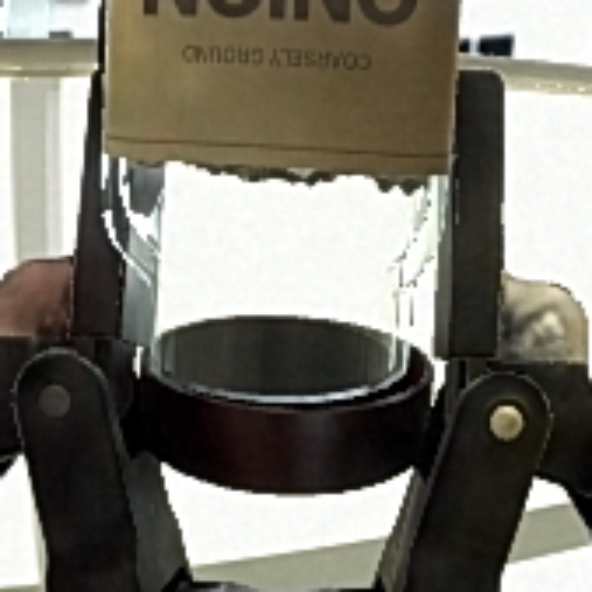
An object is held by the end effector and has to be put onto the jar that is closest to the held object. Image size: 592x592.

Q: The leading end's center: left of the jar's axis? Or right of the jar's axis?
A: Right
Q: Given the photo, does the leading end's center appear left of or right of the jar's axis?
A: Right
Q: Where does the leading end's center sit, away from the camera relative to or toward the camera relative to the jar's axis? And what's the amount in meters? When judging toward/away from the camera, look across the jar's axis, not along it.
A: 0.0054 m away
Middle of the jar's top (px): (273, 351)
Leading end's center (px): (287, 356)
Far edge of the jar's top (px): (276, 313)
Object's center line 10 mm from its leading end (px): (284, 418)
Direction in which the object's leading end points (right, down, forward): [0.05, -0.96, -0.27]
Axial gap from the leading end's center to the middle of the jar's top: 0.0024 m
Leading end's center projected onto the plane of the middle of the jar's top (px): (288, 340)
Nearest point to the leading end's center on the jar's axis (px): (272, 367)
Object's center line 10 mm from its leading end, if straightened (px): (284, 418)
